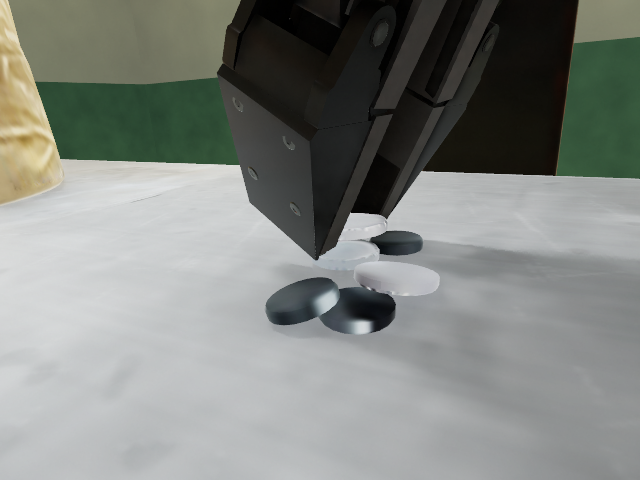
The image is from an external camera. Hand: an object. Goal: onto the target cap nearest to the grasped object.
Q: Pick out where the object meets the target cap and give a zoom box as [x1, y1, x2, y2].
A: [250, 150, 430, 330]
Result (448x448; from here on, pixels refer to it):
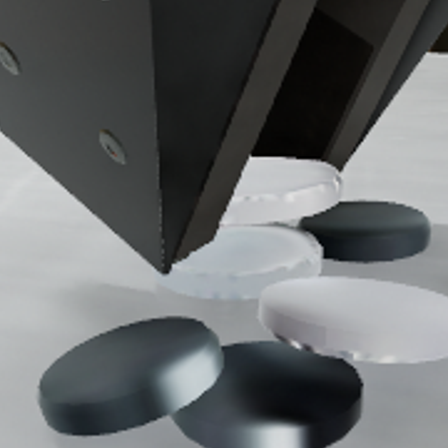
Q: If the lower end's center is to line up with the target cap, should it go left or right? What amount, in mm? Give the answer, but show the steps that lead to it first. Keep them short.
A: Lower end at (252, 199), target cap at (235, 244)
Gap along the axis ≈ 6.1 mm
Pushed straight on, it lands at (253, 252)
Its miss has a component of 17.7 px right
Scale that way ≈ 9.02 px/mm
Offset = 17.7 / 9.02 = 2.0 mm
Final answer: Left, 2.0 mm
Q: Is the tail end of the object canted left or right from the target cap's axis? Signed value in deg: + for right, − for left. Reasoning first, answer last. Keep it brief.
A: Lower end at (252, 199)
10 mm back along its center line: (245, 108)
If it were straight, that would be at (249, 108)
The difference has a component of 4.0 px left
At about 9.56 px/mm, that's 4.0 / 9.56 = 0.4 mm
Its tail end leans asin(0.4 / 10) = 2° that way, so its lower end points right
Final answer: -2
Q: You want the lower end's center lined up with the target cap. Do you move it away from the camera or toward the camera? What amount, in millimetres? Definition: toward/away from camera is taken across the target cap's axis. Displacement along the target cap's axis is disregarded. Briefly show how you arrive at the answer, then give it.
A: Lower end at (252, 199), target cap at (235, 244)
Gap along the axis ≈ 6.1 mm
Pushed straight on, it lands at (253, 252)
Its miss has a component of 9.1 px toward the camera
Scale that way ≈ 3.06 px/mm
Offset = 9.1 / 3.06 = 3.0 mm
Final answer: Away, 3.0 mm
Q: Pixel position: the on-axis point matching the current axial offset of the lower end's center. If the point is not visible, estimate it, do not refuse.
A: (234, 192)
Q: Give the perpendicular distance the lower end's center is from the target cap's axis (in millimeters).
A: 3.6 mm
